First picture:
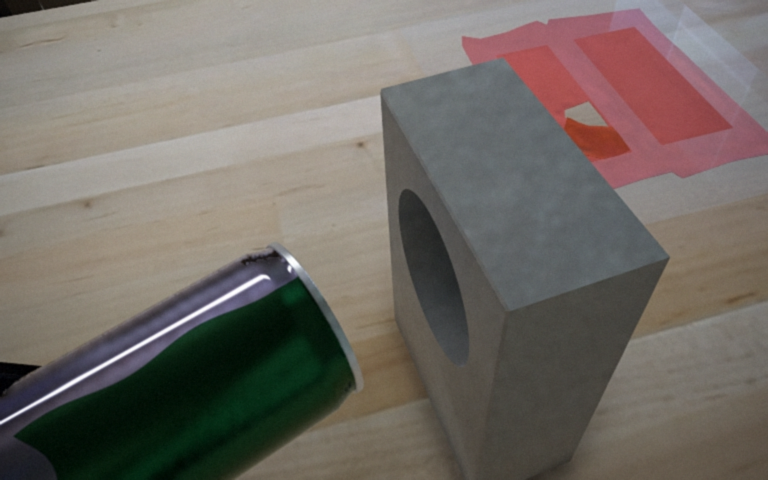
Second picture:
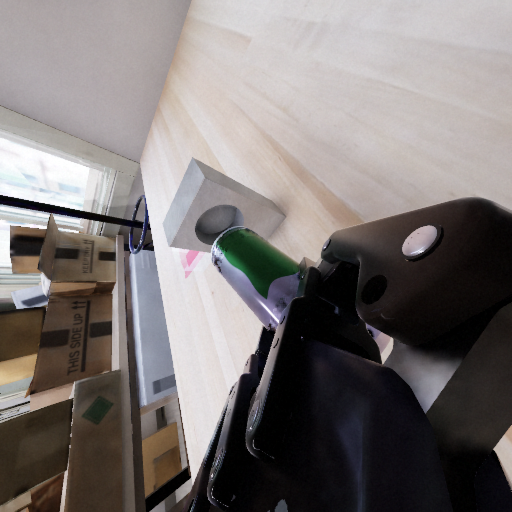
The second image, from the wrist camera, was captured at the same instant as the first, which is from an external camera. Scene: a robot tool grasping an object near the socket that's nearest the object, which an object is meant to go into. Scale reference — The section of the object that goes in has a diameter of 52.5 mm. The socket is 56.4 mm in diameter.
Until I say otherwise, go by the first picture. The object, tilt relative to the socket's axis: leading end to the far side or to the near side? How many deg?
far side, 7.3 degrees

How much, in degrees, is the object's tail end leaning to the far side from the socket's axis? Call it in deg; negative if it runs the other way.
-7.3
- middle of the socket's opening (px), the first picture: x=430, y=277
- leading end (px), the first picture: x=316, y=316
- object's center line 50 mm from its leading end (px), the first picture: x=159, y=412
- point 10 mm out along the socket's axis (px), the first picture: x=400, y=287
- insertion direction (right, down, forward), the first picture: [0.94, -0.29, 0.18]
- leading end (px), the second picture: x=233, y=249
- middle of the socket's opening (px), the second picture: x=220, y=226
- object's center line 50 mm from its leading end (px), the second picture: x=265, y=278
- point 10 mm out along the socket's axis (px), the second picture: x=224, y=232
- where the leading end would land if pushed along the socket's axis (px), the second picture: x=221, y=226
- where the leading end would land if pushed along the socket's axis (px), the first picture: x=431, y=279

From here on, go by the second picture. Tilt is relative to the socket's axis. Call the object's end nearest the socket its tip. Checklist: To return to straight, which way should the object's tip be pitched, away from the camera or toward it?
The tip should be pitched 8.2° toward the camera.

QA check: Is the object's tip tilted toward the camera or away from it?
The tip is tilted 8.2° away from the camera.
